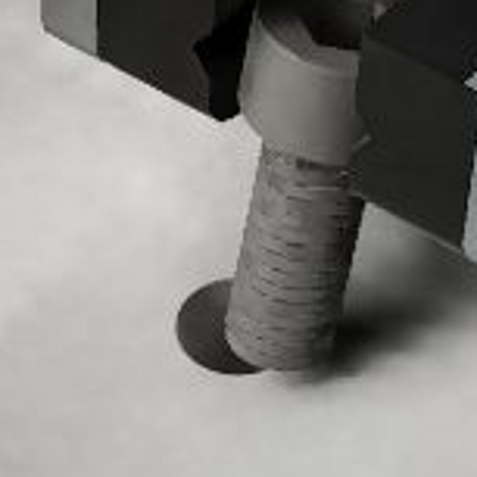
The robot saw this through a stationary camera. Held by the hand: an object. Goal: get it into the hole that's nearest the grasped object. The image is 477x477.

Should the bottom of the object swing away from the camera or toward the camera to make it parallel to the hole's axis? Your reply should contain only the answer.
away
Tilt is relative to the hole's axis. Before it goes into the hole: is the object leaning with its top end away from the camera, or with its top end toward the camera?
away
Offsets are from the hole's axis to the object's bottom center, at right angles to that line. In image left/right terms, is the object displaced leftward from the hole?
No
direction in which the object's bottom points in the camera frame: [-0.23, 0.77, 0.60]
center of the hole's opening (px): [238, 325]
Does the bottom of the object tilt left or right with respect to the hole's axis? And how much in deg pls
left, 10°
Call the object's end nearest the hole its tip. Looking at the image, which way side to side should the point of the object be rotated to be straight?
Right
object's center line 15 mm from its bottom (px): [313, 175]
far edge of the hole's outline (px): [238, 277]
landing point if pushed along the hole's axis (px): [278, 352]
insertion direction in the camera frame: [-0.08, 0.61, 0.79]
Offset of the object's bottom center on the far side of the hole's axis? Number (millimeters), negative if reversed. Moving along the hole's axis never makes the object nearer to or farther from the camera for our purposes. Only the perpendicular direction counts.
-3
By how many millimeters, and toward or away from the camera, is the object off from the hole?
3 mm toward the camera.
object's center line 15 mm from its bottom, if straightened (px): [279, 207]
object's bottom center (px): [278, 336]
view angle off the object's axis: 52°
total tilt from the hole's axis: 17°
